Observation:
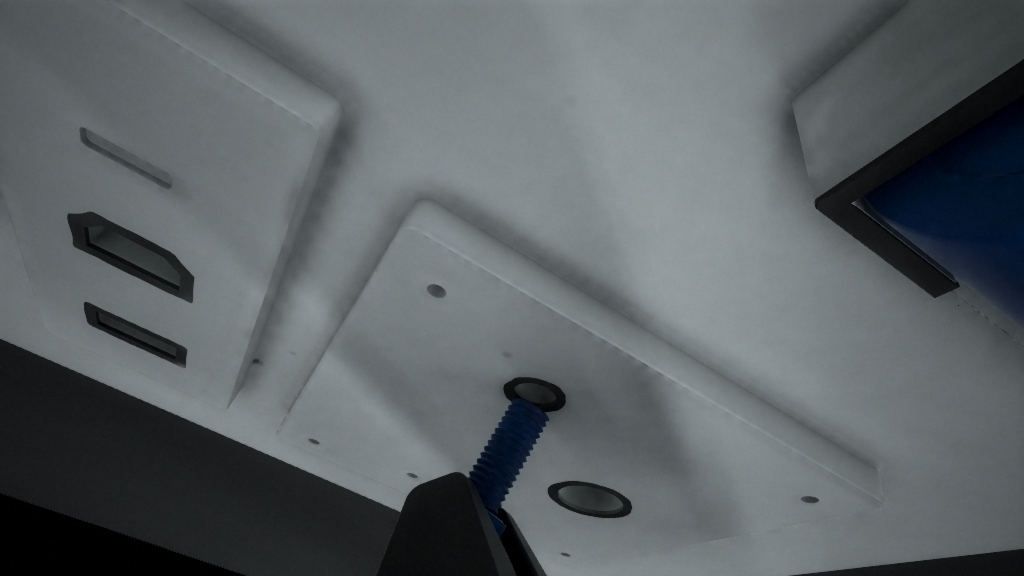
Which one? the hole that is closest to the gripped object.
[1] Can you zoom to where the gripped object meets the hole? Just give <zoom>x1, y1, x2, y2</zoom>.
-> <zoom>420, 350, 620, 550</zoom>
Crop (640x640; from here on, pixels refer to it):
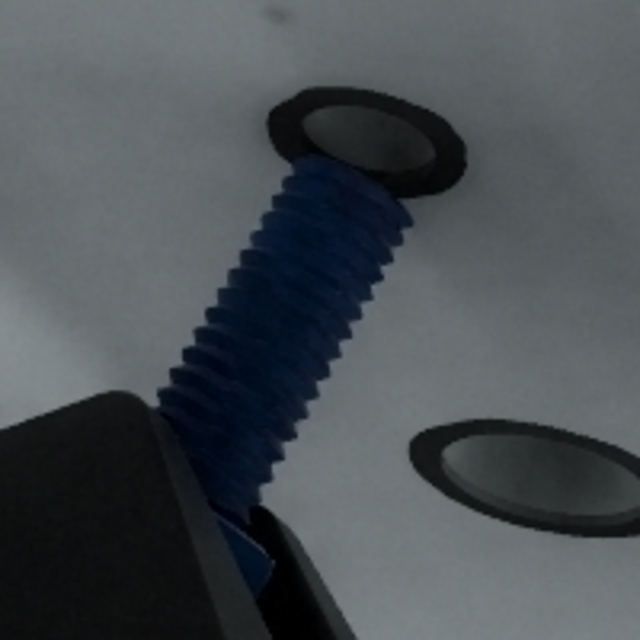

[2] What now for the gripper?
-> Tilt the gripped object's back end 17 deg right and 13 deg to the near side, pivoting on its leading end. Shift the gripped object 0.5 mm to the far side. Then guide it straight in.
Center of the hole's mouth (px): [366, 145]
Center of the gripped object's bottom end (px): [355, 189]
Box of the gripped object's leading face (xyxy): [298, 150, 414, 228]
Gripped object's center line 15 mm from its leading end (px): [225, 409]
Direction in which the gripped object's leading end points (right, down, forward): [0.51, -0.75, 0.42]
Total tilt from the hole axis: 21 deg
